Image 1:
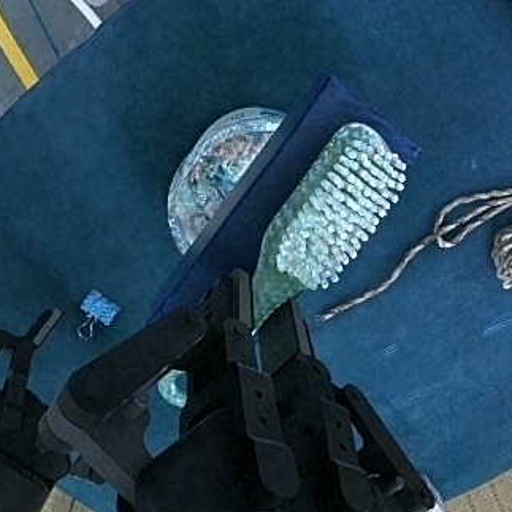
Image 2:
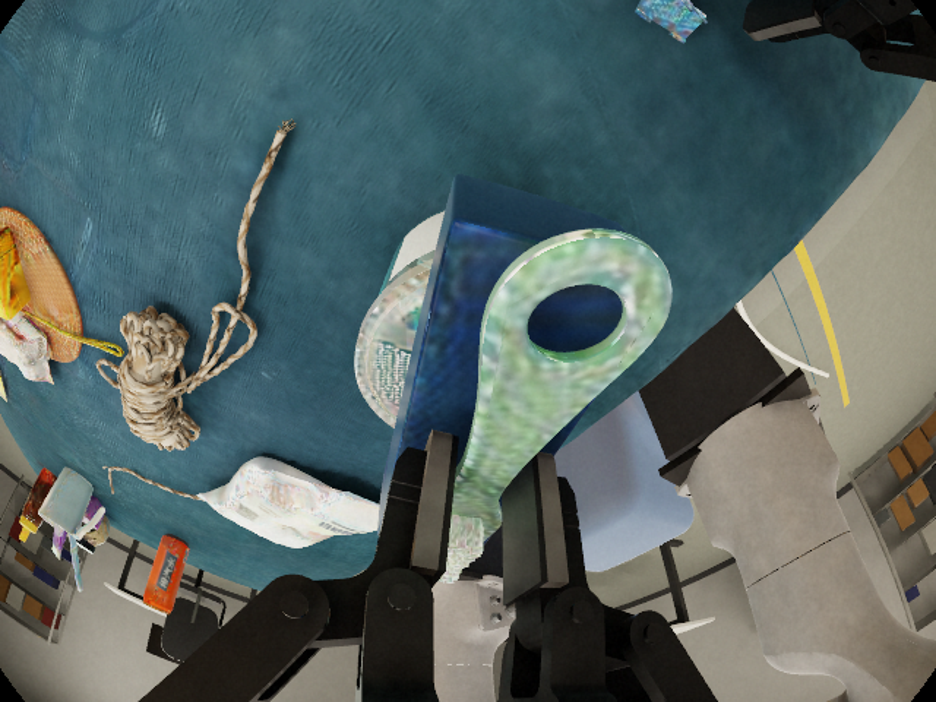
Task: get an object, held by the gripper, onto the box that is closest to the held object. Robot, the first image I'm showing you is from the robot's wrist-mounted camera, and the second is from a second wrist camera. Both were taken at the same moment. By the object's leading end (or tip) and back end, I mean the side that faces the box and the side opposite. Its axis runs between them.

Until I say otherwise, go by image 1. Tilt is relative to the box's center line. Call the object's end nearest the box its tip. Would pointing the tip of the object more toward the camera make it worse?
No
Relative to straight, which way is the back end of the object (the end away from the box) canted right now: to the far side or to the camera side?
Camera side
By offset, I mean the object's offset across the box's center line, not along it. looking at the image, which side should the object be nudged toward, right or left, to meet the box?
right
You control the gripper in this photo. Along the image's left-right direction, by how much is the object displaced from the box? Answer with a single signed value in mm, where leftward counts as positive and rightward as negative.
+2.9 mm
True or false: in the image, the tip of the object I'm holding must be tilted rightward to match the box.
True
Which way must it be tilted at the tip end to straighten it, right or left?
right
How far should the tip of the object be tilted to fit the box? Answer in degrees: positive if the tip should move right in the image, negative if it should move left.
+4°
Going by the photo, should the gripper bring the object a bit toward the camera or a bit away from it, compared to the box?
A bit toward the camera, 10.4 mm.
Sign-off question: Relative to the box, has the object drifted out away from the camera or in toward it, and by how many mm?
Out away from the camera, 10.4 mm
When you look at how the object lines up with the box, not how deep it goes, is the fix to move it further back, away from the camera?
No
